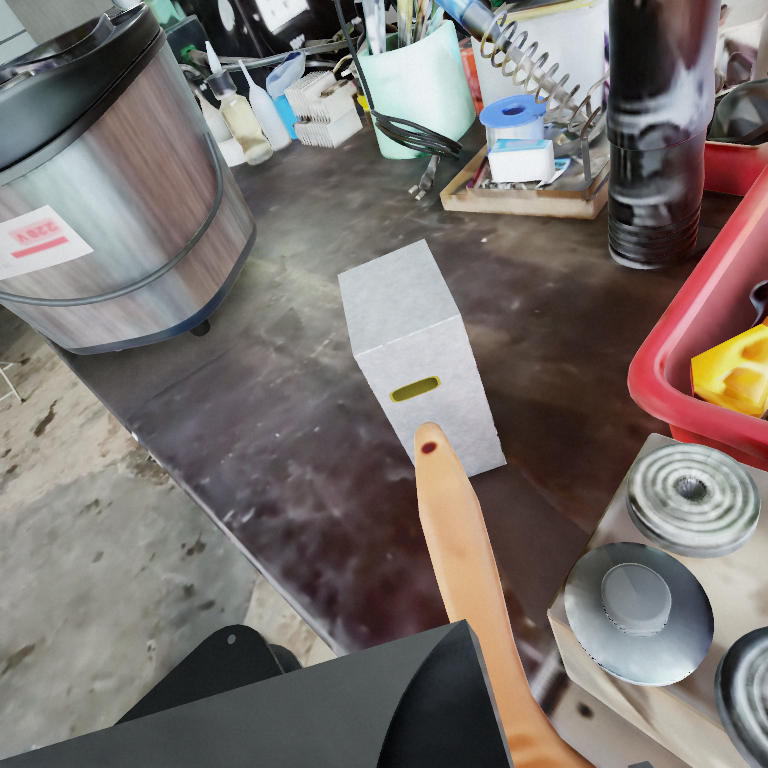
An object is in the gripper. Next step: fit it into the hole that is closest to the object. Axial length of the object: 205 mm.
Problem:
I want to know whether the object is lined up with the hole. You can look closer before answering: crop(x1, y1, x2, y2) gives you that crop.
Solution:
crop(290, 350, 550, 610)
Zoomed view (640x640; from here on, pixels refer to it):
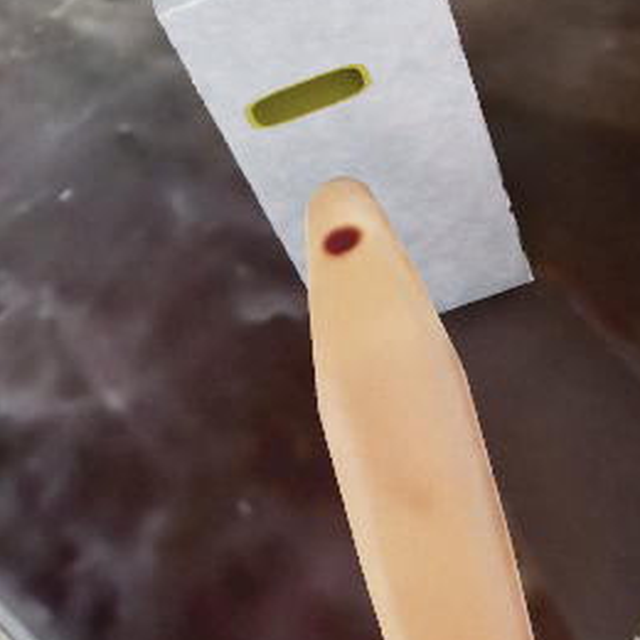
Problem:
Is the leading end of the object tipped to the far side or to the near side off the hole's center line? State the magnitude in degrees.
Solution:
8° to the far side
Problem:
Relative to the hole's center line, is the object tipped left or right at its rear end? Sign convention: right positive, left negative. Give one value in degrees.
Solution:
-1
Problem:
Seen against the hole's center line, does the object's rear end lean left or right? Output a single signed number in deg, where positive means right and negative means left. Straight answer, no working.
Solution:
-1
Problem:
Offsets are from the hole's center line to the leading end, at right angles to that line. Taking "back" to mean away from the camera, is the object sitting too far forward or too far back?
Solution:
too far back
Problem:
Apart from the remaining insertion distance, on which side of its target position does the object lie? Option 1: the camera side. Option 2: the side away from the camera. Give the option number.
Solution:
2
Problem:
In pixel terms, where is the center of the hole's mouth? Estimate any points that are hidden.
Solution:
[307, 97]
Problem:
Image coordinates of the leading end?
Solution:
[334, 184]
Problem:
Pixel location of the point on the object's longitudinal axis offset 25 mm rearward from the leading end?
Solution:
[363, 290]
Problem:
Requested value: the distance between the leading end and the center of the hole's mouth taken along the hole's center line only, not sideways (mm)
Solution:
18.9
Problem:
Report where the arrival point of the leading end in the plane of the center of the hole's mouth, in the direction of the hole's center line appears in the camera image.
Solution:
[310, 107]
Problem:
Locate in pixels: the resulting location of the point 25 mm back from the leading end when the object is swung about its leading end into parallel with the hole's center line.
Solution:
[371, 303]
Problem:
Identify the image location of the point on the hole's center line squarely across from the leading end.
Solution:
[331, 174]
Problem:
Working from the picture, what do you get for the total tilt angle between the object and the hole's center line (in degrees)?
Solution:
8
